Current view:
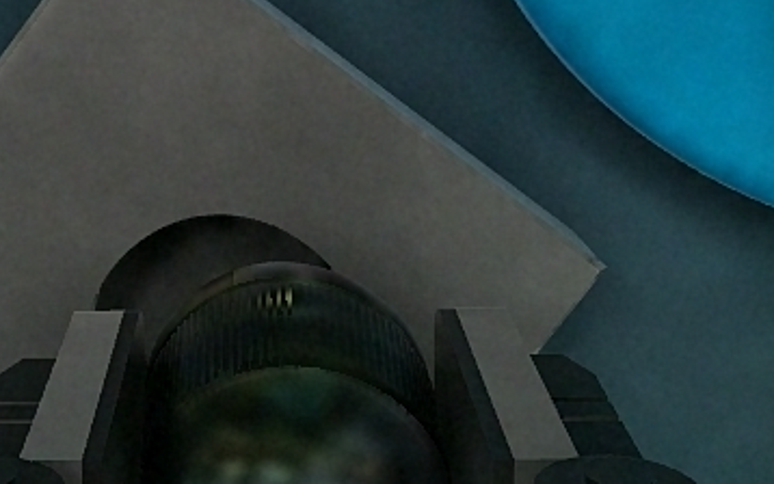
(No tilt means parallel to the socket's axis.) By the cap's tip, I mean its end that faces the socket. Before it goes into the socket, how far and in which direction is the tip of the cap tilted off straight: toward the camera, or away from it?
12° toward the camera

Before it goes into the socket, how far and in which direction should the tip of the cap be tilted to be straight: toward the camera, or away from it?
12° away from the camera

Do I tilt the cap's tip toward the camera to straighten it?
No.

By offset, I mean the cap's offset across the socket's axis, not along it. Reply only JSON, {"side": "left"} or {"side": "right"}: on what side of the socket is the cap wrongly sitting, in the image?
{"side": "right"}

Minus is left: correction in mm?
-6.8 mm
